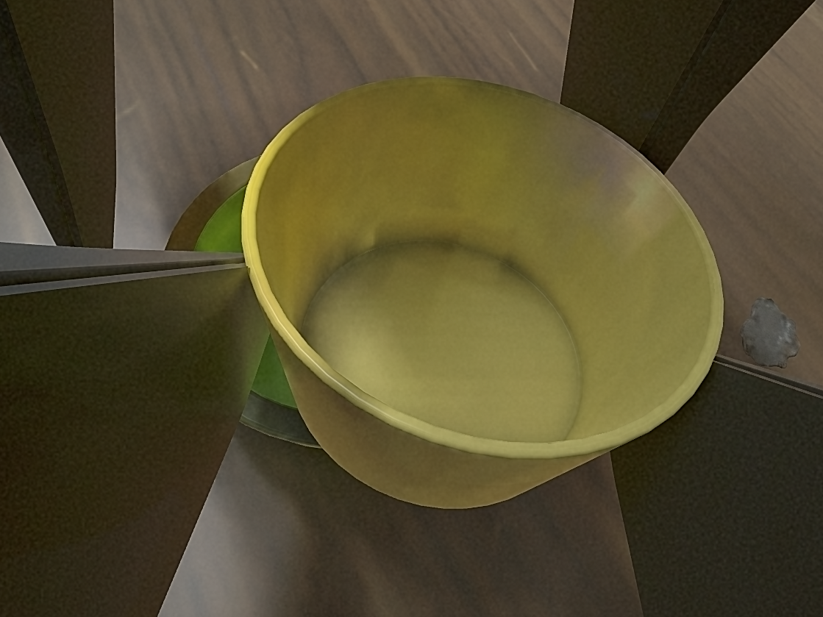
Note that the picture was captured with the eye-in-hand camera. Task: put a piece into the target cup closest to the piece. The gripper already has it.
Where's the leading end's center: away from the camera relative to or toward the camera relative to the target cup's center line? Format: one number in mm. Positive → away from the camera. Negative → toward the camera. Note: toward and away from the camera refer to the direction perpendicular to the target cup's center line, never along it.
-14.1

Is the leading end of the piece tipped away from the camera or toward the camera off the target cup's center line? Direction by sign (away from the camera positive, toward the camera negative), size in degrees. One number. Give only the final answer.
-7

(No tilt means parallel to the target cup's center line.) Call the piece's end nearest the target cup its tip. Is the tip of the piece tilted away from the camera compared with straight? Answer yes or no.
no

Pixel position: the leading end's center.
(442, 355)

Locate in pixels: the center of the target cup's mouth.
(343, 272)

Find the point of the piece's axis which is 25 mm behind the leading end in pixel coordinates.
(488, 240)

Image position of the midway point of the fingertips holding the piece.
(447, 322)

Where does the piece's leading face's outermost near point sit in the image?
(410, 506)

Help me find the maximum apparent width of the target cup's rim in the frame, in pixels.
293 px

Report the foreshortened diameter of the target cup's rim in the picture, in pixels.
250 px

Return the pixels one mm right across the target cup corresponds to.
6.1

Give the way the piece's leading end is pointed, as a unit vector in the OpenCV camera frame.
[-0.20, 0.62, 0.76]

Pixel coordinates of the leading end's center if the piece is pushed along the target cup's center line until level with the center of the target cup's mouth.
(429, 380)
